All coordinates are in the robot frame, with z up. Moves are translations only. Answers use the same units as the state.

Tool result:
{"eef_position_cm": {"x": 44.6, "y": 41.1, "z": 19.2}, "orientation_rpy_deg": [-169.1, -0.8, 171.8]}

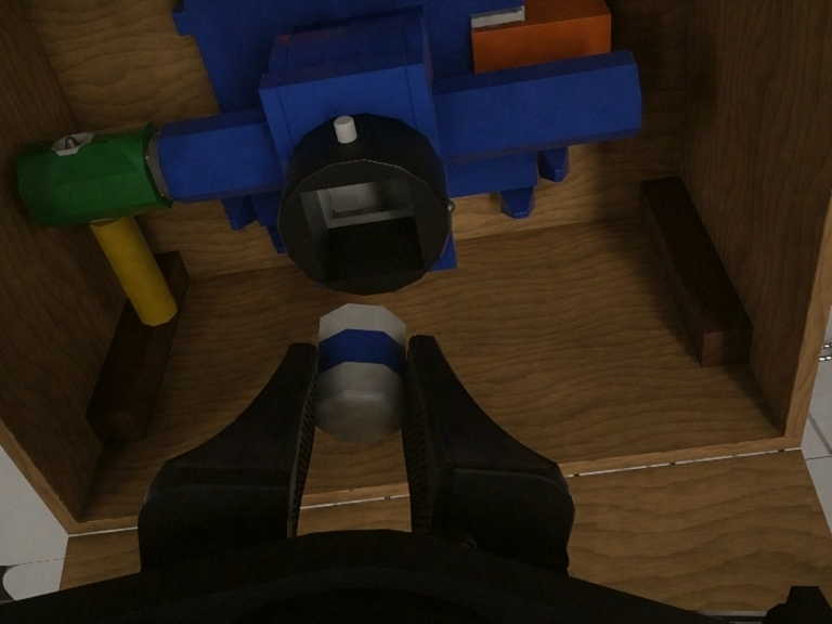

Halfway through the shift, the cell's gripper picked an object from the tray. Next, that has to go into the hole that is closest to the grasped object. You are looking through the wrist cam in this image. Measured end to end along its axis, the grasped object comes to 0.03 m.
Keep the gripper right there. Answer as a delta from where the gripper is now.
{"x": 0.0, "y": 0.0, "z": 0.0}
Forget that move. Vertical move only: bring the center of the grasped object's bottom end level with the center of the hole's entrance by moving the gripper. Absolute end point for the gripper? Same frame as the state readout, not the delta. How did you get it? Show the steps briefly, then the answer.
Now at {"x": 44.6, "y": 41.1, "z": 19.2}
Move by {"x": 0.0, "y": 0.0, "z": -1.8}
x: 44.6 + 0.0 = 44.6
y: 41.1 + 0.0 = 41.1
z: 19.2 - 1.8 = 17.4
Final answer: {"x": 44.6, "y": 41.1, "z": 17.4}
